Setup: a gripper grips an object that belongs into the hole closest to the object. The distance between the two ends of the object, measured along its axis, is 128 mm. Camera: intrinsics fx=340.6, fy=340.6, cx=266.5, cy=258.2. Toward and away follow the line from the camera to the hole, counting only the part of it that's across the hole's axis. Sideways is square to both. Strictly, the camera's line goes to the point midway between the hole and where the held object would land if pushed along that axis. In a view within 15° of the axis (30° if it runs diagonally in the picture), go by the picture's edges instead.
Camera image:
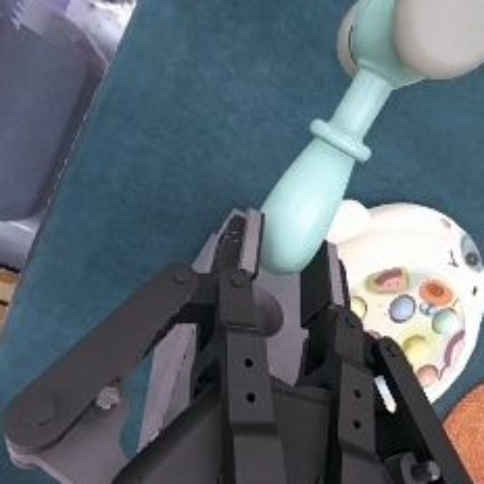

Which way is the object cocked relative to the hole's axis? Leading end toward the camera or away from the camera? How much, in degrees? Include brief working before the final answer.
If it were straight, the object would be seen about 49° from end-on
It's seen about 67° from end-on
Its rear end leans 67 - 49 = 18° away from the camera, so its leading end points toward the camera
Answer: toward, 18°
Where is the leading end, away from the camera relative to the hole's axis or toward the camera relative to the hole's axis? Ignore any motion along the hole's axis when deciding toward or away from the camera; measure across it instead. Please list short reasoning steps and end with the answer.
Leading end at [266, 270], hole at [256, 308]
Gap along the axis ≈ 34.0 mm
Pushed straight in, it lands at [235, 306]
Its miss has a component of 12.2 px toward the camera
Scale that way ≈ 1.37 px/mm
Offset = 12.2 / 1.37 = 8.9 mm
Answer: toward
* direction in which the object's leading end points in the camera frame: [-0.47, 0.81, 0.36]
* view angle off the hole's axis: 43°
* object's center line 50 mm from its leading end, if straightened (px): [329, 195]
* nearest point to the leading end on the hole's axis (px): [288, 274]
